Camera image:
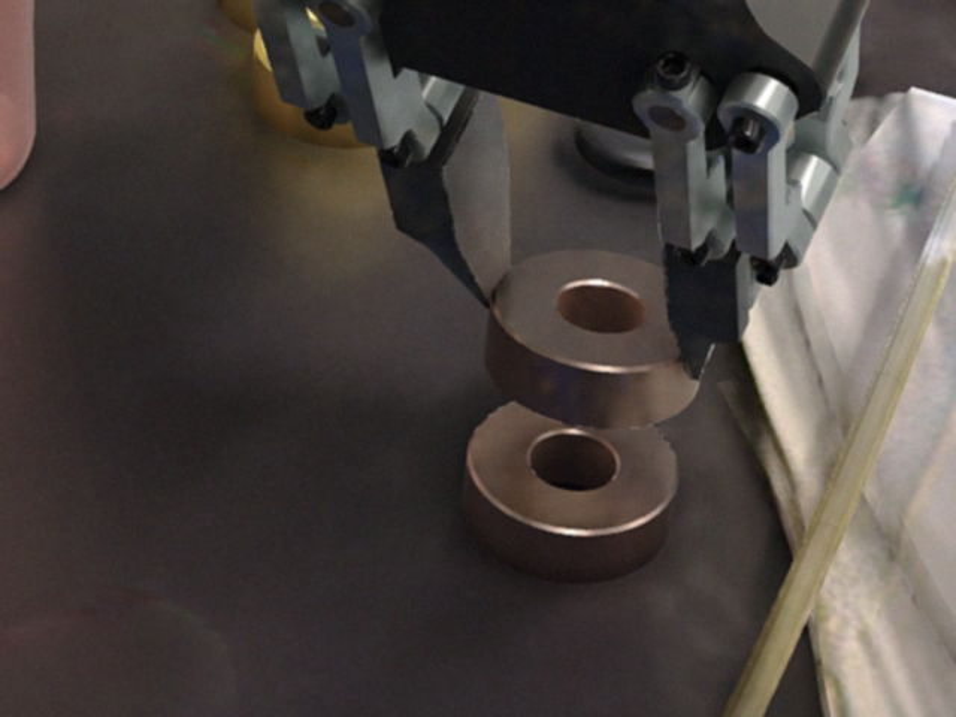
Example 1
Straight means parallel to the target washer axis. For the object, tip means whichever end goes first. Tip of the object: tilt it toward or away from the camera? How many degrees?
Away, 5°
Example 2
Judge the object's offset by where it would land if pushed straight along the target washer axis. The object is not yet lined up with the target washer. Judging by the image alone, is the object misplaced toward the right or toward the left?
Toward the right
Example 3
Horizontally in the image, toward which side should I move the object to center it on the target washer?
The left.
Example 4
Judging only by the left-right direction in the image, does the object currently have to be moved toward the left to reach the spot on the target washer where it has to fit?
Yes
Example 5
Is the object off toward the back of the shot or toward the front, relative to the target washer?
Toward the back
